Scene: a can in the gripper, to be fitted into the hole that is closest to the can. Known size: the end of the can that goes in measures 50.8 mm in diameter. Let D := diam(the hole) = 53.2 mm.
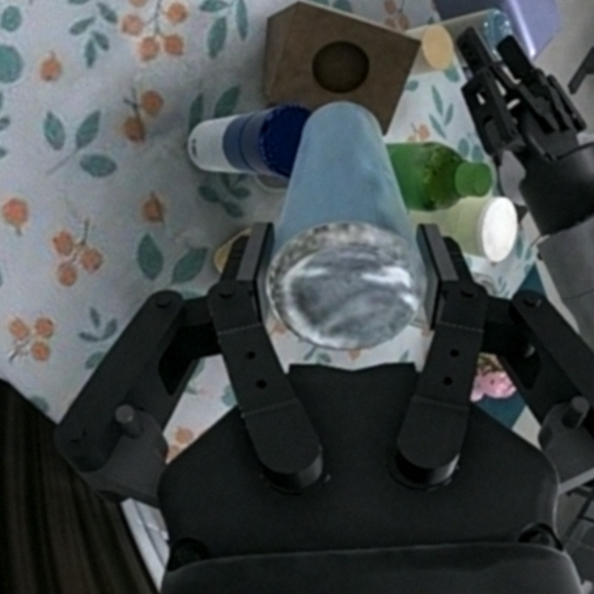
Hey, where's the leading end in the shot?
(342, 140)
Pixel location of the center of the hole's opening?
(340, 71)
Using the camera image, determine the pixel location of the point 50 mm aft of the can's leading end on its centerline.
(342, 174)
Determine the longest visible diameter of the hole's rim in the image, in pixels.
61 px
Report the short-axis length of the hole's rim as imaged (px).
59 px
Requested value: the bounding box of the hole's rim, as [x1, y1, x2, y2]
[310, 40, 371, 100]
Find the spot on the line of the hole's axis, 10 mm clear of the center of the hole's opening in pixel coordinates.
(340, 73)
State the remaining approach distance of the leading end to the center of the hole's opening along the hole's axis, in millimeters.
Can't tell exactly when looking along the axis: about 88 to 127 mm. A side view would settle it.
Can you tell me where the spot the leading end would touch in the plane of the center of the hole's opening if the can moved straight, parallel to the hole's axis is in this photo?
(340, 93)
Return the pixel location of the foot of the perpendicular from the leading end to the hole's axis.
(342, 109)
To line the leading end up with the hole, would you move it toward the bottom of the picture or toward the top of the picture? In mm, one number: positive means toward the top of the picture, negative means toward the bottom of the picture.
20
